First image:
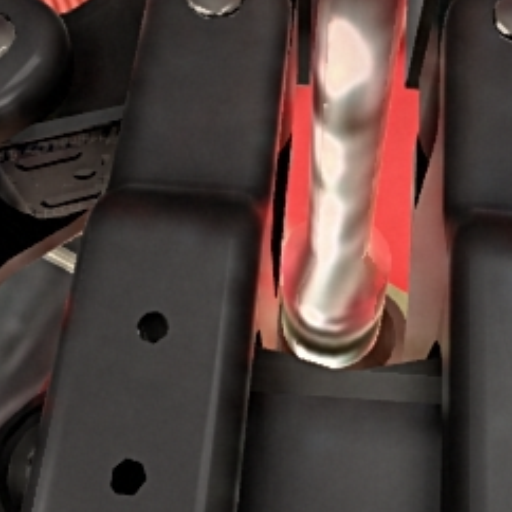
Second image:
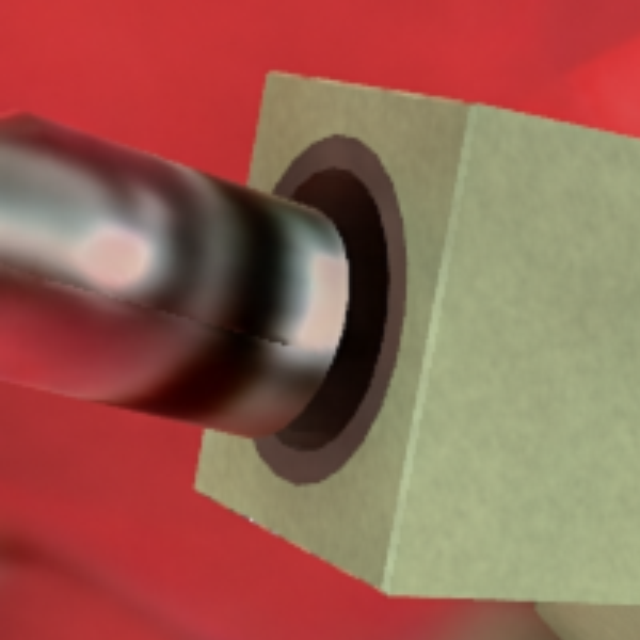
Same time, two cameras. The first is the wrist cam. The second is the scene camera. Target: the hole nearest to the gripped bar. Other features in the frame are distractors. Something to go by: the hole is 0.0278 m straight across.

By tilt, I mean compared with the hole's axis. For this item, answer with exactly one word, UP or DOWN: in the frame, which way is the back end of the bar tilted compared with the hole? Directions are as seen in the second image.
UP
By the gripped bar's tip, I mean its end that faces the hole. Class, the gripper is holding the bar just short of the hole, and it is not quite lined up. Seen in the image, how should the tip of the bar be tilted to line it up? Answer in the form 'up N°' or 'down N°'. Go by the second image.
up 7°
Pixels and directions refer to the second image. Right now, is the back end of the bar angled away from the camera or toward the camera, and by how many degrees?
Toward the camera, 5 degrees
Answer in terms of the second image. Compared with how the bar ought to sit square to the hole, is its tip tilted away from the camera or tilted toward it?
Away from the camera
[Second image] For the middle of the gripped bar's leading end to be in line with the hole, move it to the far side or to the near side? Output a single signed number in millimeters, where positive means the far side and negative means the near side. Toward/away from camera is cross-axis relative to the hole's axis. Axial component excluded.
0.2
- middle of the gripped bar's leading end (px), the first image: [331, 322]
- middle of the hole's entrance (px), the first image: [337, 334]
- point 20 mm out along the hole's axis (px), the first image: [336, 283]
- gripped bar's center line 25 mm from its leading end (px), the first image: [335, 269]
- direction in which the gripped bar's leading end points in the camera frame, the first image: [-0.06, 0.61, 0.79]
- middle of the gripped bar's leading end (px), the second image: [275, 321]
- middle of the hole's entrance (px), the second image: [316, 309]
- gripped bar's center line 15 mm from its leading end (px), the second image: [135, 281]
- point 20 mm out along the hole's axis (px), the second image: [117, 282]
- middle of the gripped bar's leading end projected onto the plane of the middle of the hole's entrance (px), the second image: [315, 326]
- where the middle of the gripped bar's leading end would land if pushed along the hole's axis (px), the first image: [331, 332]
